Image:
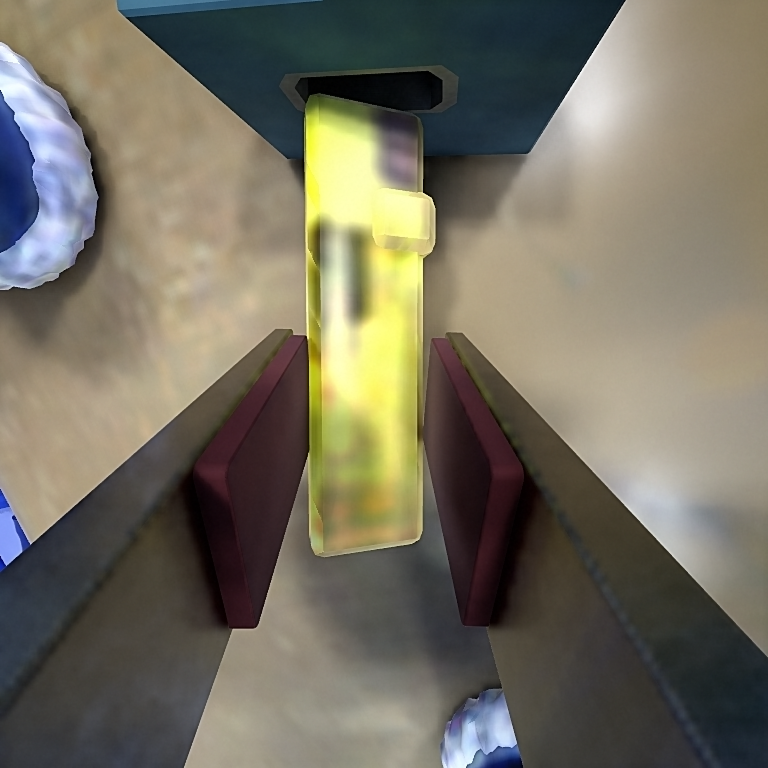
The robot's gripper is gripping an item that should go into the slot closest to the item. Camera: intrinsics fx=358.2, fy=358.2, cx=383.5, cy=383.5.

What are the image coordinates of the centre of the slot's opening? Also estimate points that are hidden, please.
(370, 94)
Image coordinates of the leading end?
(364, 112)
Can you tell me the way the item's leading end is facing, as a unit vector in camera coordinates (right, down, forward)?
[0.00, -1.00, -0.04]
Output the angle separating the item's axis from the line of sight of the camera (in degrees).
55°
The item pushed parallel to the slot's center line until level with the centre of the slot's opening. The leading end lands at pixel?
(364, 100)
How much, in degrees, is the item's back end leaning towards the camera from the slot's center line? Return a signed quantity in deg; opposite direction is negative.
12
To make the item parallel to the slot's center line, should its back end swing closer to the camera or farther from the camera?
Farther
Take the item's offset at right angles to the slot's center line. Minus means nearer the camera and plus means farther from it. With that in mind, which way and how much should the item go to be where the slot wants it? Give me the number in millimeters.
-2 mm
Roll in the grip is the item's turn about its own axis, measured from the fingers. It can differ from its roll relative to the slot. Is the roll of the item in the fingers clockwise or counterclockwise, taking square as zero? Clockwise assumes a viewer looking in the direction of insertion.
Clockwise
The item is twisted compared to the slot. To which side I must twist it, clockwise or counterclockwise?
Counterclockwise
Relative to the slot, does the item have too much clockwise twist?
Yes.
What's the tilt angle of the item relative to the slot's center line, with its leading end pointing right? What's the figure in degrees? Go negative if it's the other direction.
-1
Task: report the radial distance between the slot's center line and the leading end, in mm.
3 mm
